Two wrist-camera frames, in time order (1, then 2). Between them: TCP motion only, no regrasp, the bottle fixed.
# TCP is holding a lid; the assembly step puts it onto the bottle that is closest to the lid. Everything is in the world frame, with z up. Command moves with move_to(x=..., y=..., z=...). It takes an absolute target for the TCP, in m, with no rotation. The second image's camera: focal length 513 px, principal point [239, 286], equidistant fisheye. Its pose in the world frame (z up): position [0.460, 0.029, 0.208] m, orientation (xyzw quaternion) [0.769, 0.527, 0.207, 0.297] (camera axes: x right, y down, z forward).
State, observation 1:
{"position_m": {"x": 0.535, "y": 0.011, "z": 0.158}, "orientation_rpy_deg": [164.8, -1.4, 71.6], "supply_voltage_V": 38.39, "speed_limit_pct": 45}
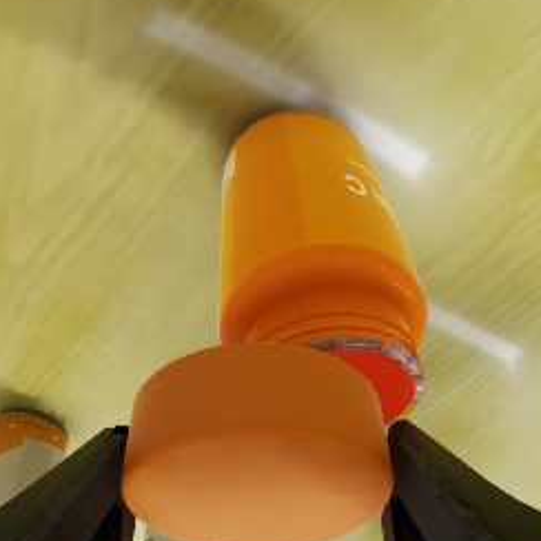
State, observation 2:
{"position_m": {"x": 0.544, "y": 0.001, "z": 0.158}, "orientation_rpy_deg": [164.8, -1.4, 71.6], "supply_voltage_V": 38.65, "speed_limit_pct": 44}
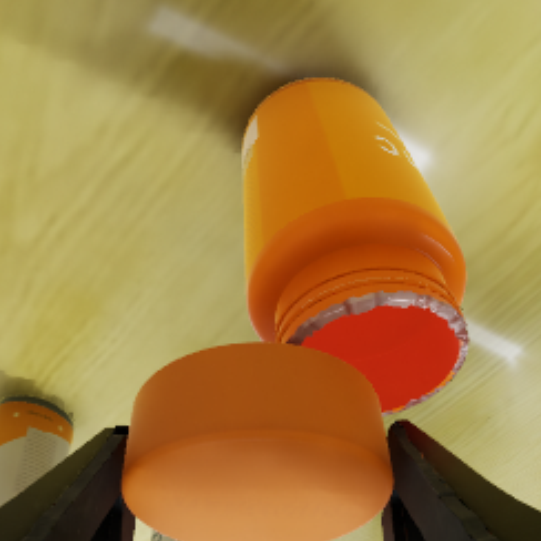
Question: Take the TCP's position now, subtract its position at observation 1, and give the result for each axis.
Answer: {"x": 0.009, "y": -0.010, "z": 0.000}
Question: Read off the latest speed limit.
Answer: 44%
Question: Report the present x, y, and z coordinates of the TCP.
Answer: {"x": 0.544, "y": 0.001, "z": 0.158}
